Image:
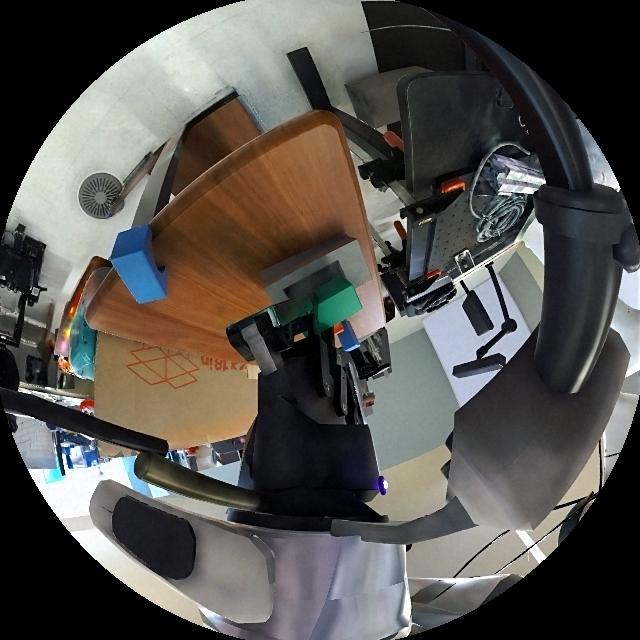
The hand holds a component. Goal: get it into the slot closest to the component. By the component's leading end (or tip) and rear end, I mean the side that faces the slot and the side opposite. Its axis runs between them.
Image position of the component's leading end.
[321, 300]
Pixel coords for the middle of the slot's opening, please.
[316, 287]
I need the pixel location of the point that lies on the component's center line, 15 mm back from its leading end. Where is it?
[325, 307]
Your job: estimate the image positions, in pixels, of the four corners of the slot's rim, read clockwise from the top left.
[282, 289], [338, 259], [349, 285], [296, 314]
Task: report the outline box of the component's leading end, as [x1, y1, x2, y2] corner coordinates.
[288, 274, 352, 326]
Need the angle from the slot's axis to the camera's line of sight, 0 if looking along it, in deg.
21
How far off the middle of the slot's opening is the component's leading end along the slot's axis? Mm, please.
Can't tell exactly at this size: probably 0 to 13 mm. A closer look would settle it.
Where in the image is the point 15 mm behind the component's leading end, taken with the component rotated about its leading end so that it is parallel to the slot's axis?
[324, 306]
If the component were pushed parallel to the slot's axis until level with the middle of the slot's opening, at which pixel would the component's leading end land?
[320, 299]
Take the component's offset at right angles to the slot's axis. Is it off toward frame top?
No
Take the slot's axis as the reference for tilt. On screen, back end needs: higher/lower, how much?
Higher, 3°
